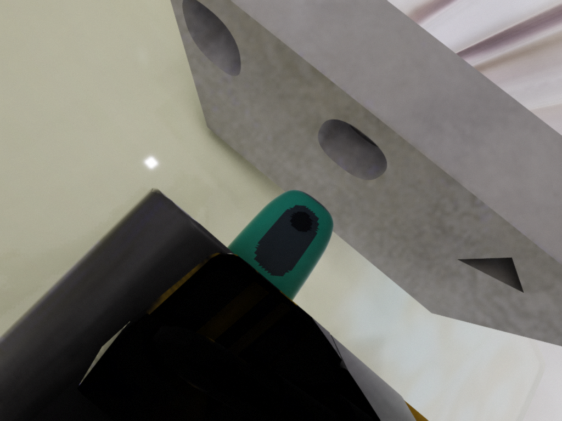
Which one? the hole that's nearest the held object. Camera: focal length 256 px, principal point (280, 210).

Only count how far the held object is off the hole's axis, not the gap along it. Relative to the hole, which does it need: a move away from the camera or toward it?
toward
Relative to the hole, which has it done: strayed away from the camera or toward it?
away
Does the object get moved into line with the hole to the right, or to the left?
left
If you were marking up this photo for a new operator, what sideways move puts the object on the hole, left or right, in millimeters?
Left, 2 mm
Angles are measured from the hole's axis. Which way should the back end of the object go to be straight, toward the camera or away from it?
Away from the camera, by 2°.
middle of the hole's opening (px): (349, 151)
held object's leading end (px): (314, 203)
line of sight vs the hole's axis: 57°
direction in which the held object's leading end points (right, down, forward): [0.61, -0.74, 0.27]
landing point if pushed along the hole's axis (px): (351, 157)
